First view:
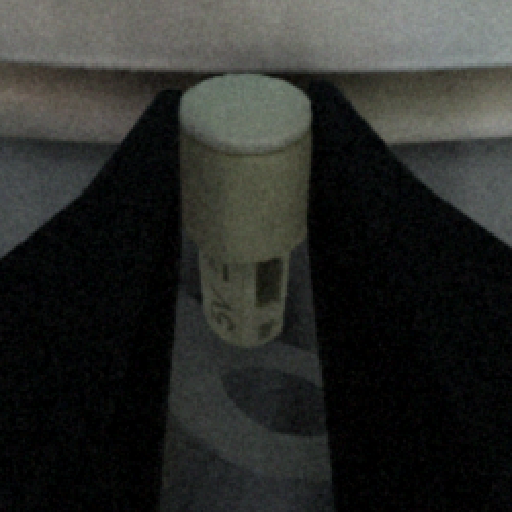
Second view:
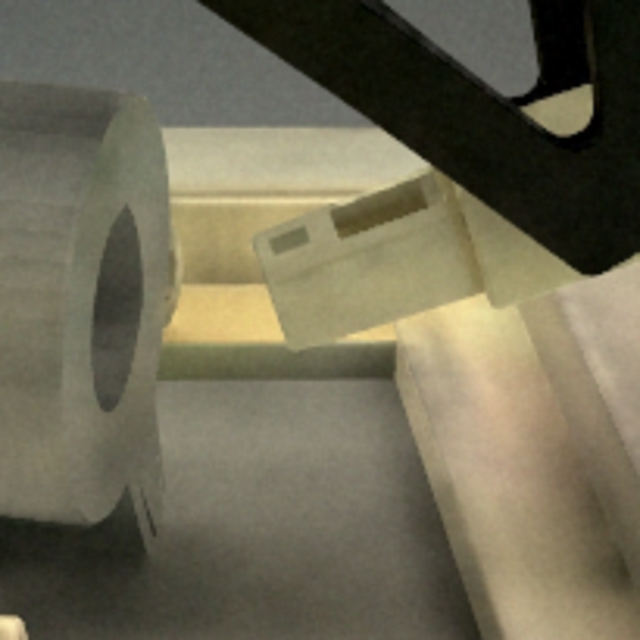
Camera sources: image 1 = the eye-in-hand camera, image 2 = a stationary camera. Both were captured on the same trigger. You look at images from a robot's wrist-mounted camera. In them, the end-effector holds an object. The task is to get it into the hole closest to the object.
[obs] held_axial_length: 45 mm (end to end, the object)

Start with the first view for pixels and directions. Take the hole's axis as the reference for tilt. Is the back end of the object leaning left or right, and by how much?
Left, 12°
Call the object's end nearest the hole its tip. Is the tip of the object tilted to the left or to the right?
The tip is tilted to the right.
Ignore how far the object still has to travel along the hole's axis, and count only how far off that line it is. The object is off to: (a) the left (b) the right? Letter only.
a
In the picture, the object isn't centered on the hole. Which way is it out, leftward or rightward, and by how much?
Leftward, 11.8 mm
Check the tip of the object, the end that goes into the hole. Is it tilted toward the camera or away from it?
Away from it
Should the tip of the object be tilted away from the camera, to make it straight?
No
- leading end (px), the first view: (242, 318)
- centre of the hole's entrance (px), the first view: (281, 400)
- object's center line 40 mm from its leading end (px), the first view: (245, 130)
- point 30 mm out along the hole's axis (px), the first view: (343, 259)
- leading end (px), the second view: (269, 295)
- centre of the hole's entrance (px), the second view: (118, 308)
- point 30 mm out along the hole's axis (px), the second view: (390, 337)
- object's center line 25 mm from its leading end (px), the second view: (484, 219)
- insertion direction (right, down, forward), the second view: [-0.97, -0.10, 0.20]
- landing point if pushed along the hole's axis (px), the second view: (145, 282)
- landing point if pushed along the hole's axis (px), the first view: (215, 381)
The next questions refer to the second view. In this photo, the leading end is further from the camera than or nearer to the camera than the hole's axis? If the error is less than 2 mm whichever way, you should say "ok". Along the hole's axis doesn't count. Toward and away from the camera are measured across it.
further
